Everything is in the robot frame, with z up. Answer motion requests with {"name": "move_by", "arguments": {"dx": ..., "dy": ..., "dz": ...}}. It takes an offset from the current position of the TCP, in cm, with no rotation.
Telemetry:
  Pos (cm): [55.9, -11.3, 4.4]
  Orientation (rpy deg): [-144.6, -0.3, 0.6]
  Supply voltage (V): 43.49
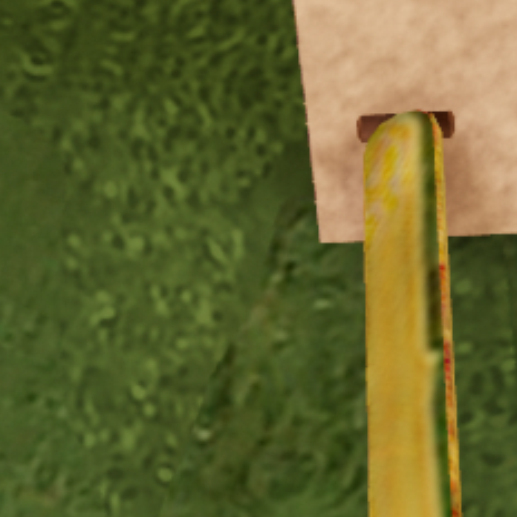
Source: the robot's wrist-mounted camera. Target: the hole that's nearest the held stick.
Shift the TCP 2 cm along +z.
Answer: {"name": "move_by", "arguments": {"dx": 0.0, "dy": 0.0, "dz": 2.0}}
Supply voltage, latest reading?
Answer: 43.49 V
